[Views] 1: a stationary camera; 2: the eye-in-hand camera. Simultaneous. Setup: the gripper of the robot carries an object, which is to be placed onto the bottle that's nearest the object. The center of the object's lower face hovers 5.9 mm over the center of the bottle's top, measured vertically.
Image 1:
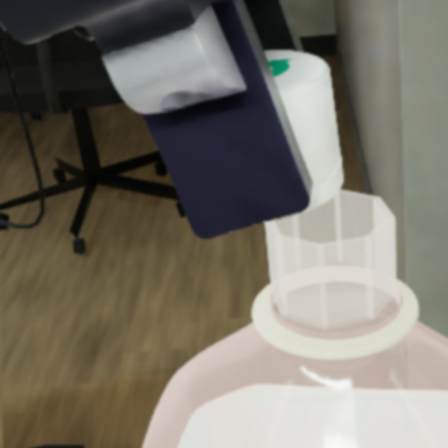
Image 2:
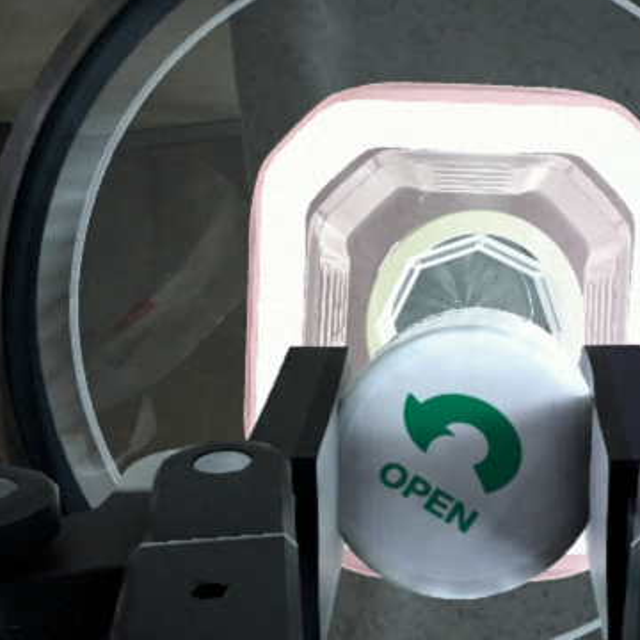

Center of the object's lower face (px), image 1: (261, 188)
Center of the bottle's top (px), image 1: (328, 215)
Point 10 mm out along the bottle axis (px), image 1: (326, 168)
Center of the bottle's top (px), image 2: (473, 331)
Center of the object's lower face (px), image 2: (470, 435)
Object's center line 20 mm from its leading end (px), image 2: (470, 460)
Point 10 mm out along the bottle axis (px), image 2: (474, 334)
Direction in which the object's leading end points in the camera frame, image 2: [-0.02, -0.03, 1.00]
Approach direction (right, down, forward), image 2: [-0.03, 0.01, 1.00]
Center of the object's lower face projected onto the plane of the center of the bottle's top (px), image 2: (470, 430)
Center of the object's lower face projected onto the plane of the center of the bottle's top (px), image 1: (264, 216)

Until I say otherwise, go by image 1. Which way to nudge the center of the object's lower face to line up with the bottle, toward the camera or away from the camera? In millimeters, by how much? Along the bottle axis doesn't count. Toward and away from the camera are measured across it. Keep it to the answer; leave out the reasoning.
Toward, 2.1 mm

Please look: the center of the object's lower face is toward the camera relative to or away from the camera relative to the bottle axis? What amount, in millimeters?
Away, 2.1 mm

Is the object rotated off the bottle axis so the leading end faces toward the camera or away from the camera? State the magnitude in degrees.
Toward, 1 degree

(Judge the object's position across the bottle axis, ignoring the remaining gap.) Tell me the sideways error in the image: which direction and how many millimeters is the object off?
Left, 12.6 mm

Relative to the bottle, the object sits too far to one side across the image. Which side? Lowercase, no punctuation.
left

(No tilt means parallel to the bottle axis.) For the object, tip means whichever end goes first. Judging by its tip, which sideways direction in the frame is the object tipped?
Right

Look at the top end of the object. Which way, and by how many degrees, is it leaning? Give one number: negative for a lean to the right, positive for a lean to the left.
+2°
